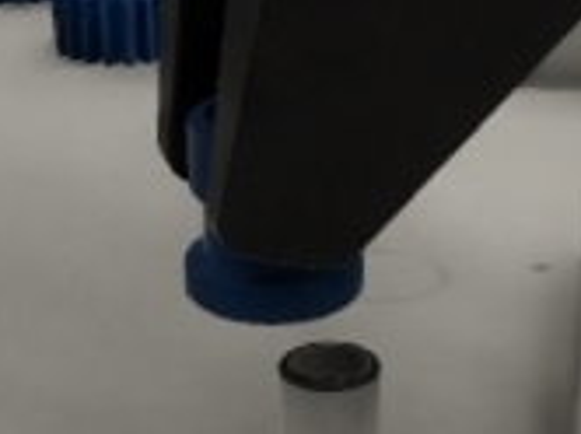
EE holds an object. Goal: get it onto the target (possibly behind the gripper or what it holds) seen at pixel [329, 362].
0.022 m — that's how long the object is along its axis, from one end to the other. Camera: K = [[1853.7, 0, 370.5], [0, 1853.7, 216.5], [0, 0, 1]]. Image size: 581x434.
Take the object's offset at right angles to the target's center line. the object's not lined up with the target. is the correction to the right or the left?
to the right
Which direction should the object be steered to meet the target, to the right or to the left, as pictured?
It should be steered to the right.
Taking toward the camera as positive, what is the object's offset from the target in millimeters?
-2.0 mm
